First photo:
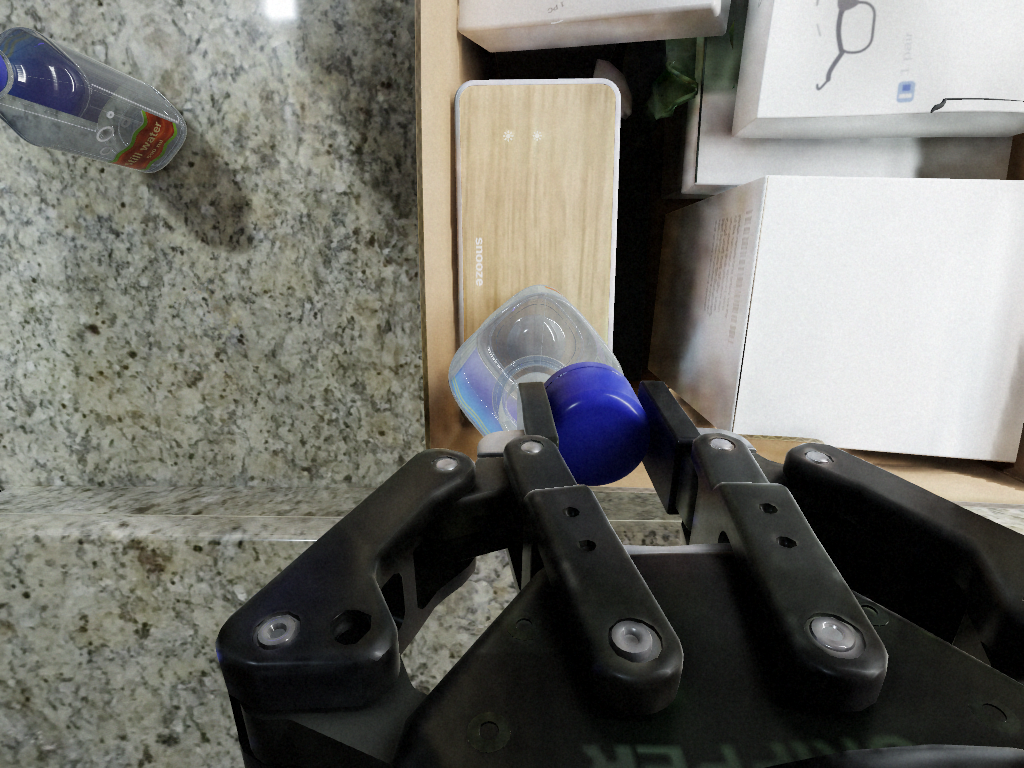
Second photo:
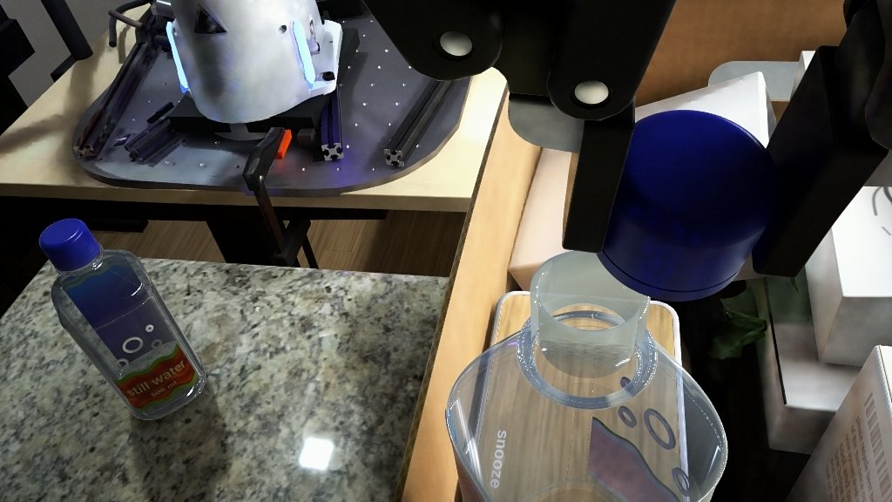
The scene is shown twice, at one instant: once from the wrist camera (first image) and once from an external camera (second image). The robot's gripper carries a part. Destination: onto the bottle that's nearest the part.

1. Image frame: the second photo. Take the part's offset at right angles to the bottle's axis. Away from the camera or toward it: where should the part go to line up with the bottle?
Toward it
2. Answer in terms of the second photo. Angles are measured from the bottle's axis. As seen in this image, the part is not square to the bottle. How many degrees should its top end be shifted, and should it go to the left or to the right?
6 degrees, to the left
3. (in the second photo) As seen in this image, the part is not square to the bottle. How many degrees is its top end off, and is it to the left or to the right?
6 degrees, to the right
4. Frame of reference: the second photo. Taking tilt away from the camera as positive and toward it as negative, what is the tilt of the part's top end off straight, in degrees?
-13°
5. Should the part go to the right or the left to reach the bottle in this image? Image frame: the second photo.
The left
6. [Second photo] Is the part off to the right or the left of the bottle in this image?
The right
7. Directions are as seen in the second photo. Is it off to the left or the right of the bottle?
right
